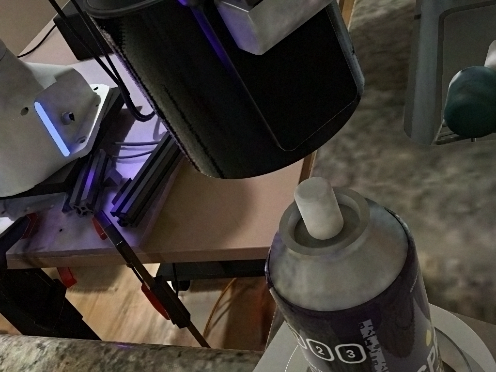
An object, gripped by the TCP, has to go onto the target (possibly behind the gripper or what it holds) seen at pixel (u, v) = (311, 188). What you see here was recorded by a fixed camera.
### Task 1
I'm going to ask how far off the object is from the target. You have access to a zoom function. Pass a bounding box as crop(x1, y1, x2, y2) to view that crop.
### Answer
crop(190, 0, 450, 260)
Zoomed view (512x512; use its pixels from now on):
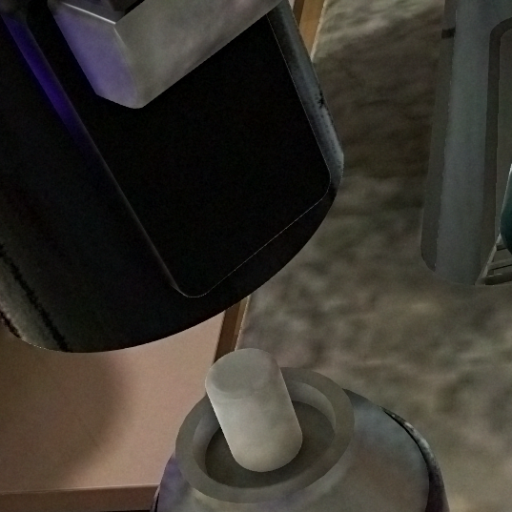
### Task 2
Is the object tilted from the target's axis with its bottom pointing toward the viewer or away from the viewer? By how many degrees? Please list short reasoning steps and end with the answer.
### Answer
If it were straight, the object would be seen about 58° from end-on
It's seen about 57° from end-on
Its rear end leans 58 - 57 = 1° toward the viewer, so its bottom points away from the viewer
Answer: 1° away
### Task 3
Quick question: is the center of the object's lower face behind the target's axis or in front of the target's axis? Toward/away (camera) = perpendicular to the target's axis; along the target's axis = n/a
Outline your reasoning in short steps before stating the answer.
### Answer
Bottom at (156, 211), target at (239, 370)
Gap along the axis ≈ 33.2 mm
Pushed straight on, it lands at (223, 382)
Its miss has a component of 5.2 px toward the viewer
Scale that way ≈ 4.24 px/mm
Offset = 5.2 / 4.24 = 1.2 mm
Answer: In front
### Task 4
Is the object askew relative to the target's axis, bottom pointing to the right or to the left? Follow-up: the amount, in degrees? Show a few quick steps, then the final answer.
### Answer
Bottom at (156, 211)
10 mm back along its center line: (126, 154)
If it were straight, that would be at (132, 150)
The difference has a component of 7.1 px to the left
At about 7.7 px/mm, that's 7.1 / 7.7 = 0.9 mm
Its rear end leans asin(0.9 / 10) = 5° that way, so its bottom points to the right
Answer: 5° right
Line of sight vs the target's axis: 49°
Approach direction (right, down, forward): [0.34, 0.71, 0.62]
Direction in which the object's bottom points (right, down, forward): [0.42, 0.66, 0.62]
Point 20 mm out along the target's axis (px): (203, 272)
